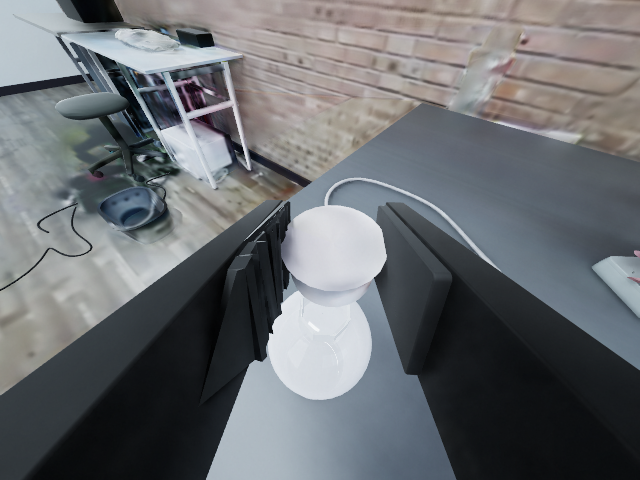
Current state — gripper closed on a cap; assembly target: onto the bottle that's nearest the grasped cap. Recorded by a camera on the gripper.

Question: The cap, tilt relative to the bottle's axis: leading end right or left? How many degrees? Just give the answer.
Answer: right, 3 degrees
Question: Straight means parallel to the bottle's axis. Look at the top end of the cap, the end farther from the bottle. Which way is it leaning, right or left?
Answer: Left
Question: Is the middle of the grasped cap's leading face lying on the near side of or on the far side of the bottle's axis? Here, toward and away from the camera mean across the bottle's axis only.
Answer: far side
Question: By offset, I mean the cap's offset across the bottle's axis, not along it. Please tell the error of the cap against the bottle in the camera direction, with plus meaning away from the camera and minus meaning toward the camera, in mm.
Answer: +5 mm
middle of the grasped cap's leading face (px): (331, 267)
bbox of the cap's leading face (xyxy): [291, 236, 372, 307]
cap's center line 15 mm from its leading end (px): (333, 244)
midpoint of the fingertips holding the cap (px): (332, 236)
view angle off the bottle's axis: 20 degrees
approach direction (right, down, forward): [-0.04, 0.62, 0.78]
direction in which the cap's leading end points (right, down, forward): [0.02, 0.62, 0.79]
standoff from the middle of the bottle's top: 30 mm
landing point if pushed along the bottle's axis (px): (326, 297)
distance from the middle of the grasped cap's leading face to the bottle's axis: 5 mm
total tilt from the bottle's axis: 3 degrees
